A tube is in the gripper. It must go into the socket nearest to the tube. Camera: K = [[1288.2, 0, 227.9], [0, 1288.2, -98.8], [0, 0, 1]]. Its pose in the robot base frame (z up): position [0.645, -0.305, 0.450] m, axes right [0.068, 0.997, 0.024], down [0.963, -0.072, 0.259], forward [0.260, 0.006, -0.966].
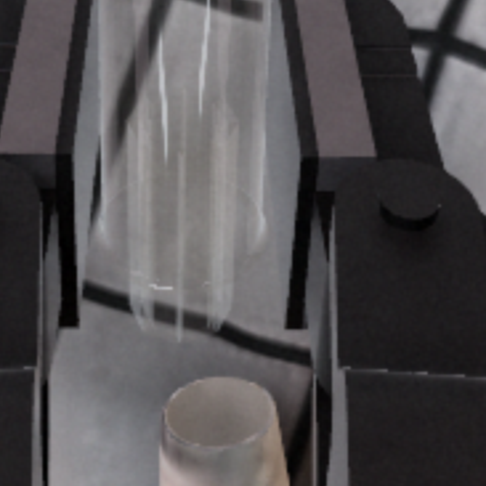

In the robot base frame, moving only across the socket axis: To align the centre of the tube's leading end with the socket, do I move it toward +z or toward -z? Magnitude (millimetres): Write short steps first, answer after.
Move to the right ≈ 3.6 mm, along [0.00, 1.00, -0.05]
Move further from the camera ≈ -2.9 mm, along [-0.02, -0.05, -1.00]
z: 3.6 × -0.05 + -2.9 × -1.0 = 2.7 mm
Final answer: +z, 2.7 mm
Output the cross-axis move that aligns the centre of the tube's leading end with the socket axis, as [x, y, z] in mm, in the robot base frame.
[0.0, 3.7, 2.7]
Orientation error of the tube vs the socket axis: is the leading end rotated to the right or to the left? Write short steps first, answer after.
Leading end at (180, 304)
30 mm back along its center line: (182, 116)
If it were straight, that would be at (161, 87)
The difference has a component of 19.1 px to the right
At about 8.47 px/mm, that's 19.1 / 8.47 = 2.3 mm
Its rear end leans asin(2.3 / 30) = 4° that way, so its leading end points to the left
Final answer: Left
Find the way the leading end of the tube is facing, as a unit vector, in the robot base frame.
[0.97, -0.09, -0.24]
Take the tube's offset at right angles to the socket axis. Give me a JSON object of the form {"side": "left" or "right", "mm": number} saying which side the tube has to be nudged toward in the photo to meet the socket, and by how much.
{"side": "right", "mm": 3.6}
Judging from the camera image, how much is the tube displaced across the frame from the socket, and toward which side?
3.6 mm toward the left
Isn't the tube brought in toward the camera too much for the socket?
No
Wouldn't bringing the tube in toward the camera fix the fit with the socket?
Yes
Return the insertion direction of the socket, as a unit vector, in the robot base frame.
[1.00, 0.00, -0.02]
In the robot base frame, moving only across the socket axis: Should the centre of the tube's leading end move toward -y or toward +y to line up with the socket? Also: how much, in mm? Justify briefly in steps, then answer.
Move to the right ≈ 3.6 mm, along [0.00, 1.00, -0.05]
Move further from the camera ≈ -2.9 mm, along [-0.02, -0.05, -1.00]
y: 3.6 × 1.0 + -2.9 × -0.05 = 3.7 mm
Final answer: +y, 3.7 mm
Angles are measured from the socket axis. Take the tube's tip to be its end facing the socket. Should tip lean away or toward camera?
toward
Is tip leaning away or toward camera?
away
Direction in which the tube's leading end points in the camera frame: [-0.03, 0.88, 0.48]
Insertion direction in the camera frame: [0.07, 0.96, 0.28]
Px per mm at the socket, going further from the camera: 5.1
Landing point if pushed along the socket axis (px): (189, 399)
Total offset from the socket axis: 4.6 mm
